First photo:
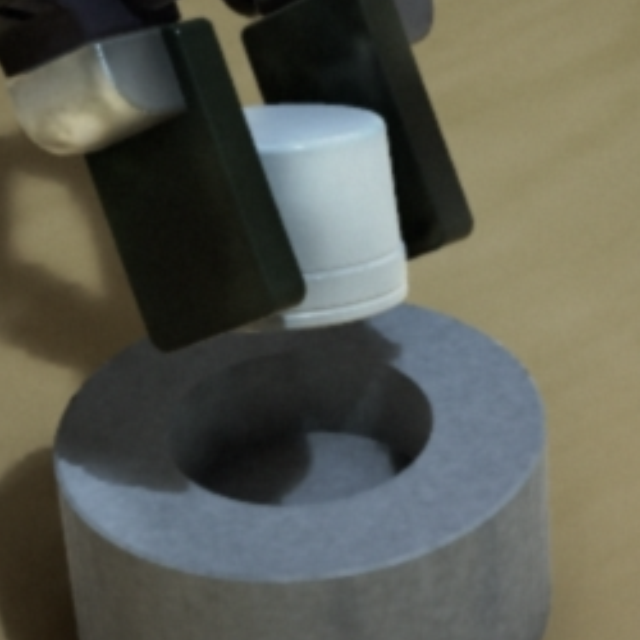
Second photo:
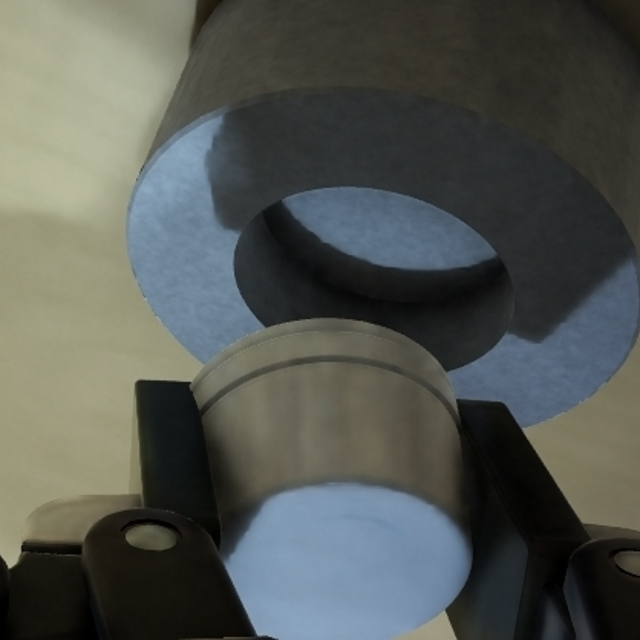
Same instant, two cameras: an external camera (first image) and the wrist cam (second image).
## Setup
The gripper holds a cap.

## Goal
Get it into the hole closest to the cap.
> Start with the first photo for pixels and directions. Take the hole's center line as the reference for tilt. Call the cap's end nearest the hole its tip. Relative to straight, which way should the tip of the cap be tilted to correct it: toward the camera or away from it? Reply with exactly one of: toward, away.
away
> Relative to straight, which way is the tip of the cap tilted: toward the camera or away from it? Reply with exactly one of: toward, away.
toward
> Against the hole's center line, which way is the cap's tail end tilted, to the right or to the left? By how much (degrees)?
Right, 1.6 deg
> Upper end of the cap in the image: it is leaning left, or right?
right
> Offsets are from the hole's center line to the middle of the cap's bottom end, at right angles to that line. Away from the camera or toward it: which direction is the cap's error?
Toward the camera.
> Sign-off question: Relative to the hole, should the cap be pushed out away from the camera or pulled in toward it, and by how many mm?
Out away from the camera, 2.2 mm
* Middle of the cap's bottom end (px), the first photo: (281, 300)
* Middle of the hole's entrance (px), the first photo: (299, 425)
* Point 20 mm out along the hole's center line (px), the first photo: (287, 299)
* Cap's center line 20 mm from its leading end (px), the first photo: (271, 148)
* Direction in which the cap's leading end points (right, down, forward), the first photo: [0.05, 0.97, 0.24]
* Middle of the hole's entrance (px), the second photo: (369, 288)
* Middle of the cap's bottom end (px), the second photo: (316, 418)
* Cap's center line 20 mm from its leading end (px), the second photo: (332, 549)
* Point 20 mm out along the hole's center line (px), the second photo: (338, 410)
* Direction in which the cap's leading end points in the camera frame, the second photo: [0.03, -0.66, 0.75]
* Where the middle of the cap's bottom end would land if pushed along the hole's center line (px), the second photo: (351, 287)
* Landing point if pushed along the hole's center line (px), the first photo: (293, 435)
